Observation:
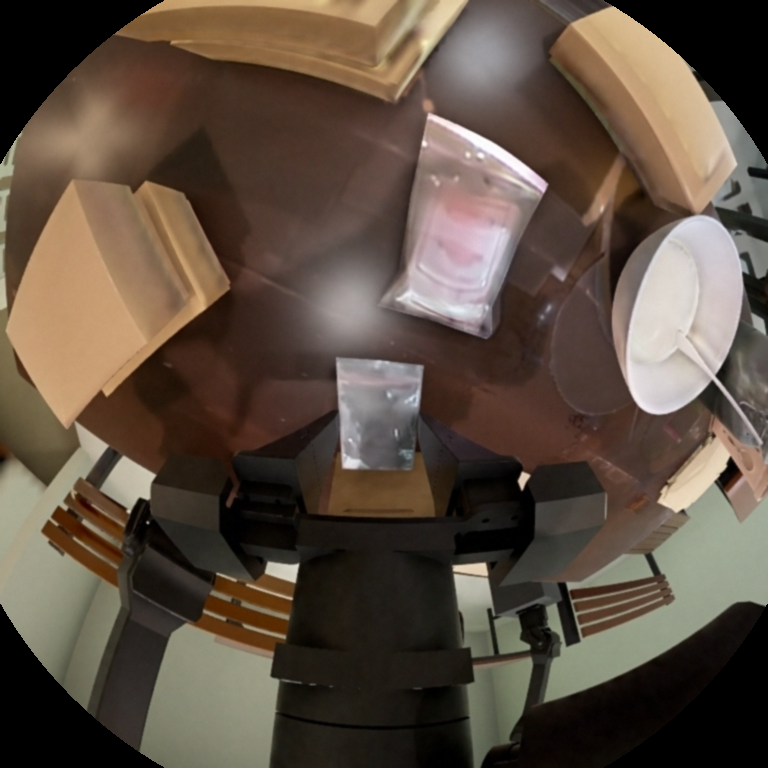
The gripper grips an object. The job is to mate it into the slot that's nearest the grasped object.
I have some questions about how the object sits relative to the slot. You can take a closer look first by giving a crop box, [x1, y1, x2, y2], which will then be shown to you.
[270, 340, 500, 570]
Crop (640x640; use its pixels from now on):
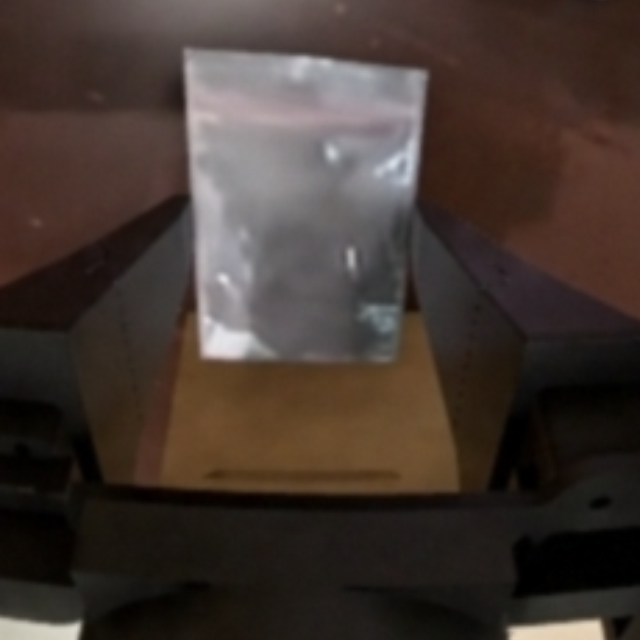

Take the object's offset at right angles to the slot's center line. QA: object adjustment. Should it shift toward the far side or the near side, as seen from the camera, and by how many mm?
Near side, 16.3 mm

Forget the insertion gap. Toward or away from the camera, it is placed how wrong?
Too far away from the camera

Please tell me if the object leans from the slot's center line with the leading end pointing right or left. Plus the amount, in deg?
left, 1°

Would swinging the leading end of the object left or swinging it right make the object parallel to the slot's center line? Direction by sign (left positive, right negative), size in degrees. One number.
-1

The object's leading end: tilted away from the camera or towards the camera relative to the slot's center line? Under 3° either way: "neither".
towards

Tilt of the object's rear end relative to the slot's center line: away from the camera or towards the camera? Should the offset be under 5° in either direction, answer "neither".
away

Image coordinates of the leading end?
(298, 361)

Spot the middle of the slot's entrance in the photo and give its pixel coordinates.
(302, 476)

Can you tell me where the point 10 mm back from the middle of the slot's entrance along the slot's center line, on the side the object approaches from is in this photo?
(301, 453)

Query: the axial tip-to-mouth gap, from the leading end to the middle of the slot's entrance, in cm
2.60 cm

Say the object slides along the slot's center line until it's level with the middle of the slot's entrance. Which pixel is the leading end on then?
(301, 426)
